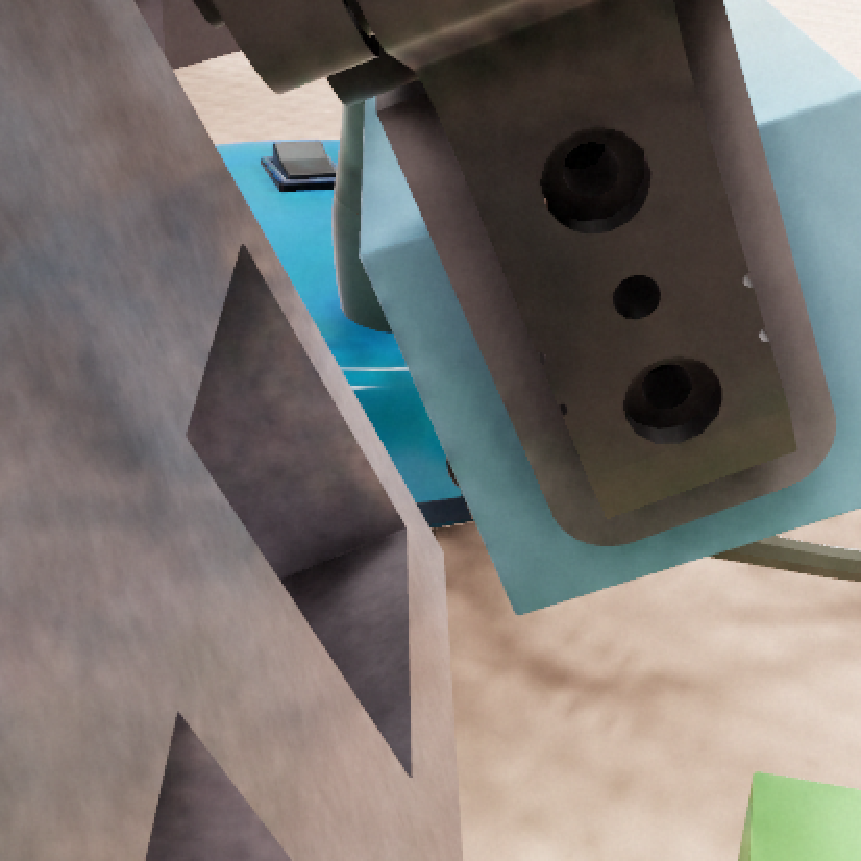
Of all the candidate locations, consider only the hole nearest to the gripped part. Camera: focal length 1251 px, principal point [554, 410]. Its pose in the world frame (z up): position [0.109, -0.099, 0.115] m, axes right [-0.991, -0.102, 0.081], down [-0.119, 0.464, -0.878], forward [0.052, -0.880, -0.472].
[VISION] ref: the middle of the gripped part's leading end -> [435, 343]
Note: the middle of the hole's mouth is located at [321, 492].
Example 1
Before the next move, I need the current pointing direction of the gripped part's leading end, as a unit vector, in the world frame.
[0.91, 0.19, -0.38]
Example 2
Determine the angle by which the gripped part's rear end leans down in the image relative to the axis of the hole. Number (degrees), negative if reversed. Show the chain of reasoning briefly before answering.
Leading end at [435, 343]
30 mm back along its center line: [770, 232]
If it were straight, that would be at [762, 206]
The difference has a component of 26.4 px down in the image
At about 11.91 px/mm, that's 26.4 / 11.91 = 2.2 mm
Its rear end leans asin(2.2 / 30) = 4° that way, so its leading end points up in the image
So: 4
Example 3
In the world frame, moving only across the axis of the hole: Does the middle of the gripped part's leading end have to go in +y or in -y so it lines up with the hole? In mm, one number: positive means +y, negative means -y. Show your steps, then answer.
Move down in the image ≈ 8.1 mm, along [-0.49, 0.35, -0.80]
Move away from the camera ≈ 1.4 mm, along [0.00, -0.92, -0.40]
y: 8.1 × 0.35 + 1.4 × -0.92 = 1.5 mm
So: 1.5
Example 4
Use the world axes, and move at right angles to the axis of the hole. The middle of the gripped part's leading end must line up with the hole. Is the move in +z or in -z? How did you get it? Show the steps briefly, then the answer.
Move down in the image ≈ 8.1 mm, along [-0.49, 0.35, -0.80]
Move away from the camera ≈ 1.4 mm, along [0.00, -0.92, -0.40]
z: 8.1 × -0.8 + 1.4 × -0.4 = -7.0 mm
So: -z
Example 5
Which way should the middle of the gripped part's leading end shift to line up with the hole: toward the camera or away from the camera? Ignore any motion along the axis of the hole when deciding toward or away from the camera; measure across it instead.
away
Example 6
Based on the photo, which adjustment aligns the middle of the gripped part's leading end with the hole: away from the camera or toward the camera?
away
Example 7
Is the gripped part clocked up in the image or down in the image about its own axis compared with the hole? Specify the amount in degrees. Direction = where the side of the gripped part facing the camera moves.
down, 2°
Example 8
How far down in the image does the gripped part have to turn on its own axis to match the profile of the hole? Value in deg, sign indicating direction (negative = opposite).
-2
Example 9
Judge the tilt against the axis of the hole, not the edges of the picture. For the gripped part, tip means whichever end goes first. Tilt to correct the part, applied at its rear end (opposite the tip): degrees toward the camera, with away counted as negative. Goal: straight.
2°
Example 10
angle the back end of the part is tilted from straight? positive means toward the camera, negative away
-2°
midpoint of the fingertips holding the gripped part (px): [634, 318]
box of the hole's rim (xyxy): [185, 240, 412, 782]
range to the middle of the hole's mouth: 11.3 cm
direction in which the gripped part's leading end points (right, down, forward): [-0.95, 0.31, 0.06]
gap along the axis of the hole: 14.7 mm
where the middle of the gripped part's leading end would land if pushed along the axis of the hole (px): [280, 409]
